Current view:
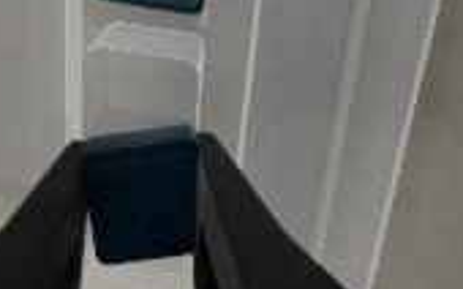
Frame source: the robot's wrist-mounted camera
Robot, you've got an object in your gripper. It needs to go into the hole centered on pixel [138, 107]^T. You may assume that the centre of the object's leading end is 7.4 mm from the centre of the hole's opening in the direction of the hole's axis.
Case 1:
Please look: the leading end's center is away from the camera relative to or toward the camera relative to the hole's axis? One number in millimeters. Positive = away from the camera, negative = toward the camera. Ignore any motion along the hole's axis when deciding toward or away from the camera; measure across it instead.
8.3

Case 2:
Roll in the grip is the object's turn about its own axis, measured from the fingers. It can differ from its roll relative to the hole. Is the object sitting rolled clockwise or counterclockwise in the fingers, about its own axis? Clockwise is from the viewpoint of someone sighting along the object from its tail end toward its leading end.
counterclockwise

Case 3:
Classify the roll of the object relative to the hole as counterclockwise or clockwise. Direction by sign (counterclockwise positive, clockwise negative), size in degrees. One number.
12

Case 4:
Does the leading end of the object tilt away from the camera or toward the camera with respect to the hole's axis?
away

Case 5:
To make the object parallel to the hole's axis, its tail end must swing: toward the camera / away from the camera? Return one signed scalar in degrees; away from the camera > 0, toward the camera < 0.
17
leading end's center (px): x=146, y=178
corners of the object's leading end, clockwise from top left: x=83, y=133, x=194, y=118, x=209, y=222, x=100, y=237
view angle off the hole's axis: 38 degrees
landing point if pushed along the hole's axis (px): x=155, y=152
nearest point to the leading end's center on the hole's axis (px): x=128, y=131
